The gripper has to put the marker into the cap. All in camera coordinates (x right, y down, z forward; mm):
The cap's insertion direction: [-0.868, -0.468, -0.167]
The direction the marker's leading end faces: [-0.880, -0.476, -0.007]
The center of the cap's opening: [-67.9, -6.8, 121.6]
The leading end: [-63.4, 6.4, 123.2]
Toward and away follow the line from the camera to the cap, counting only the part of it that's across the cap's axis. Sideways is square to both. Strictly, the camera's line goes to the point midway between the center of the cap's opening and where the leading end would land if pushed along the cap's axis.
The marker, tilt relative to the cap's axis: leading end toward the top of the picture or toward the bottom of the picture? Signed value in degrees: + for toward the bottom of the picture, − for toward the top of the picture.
-2
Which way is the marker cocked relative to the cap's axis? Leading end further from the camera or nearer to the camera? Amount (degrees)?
Further, 9°
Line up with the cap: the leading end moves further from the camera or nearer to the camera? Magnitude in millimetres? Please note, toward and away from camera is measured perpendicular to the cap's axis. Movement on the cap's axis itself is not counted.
Nearer, 2.1 mm
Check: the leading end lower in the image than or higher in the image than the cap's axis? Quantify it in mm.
Lower, 9.2 mm
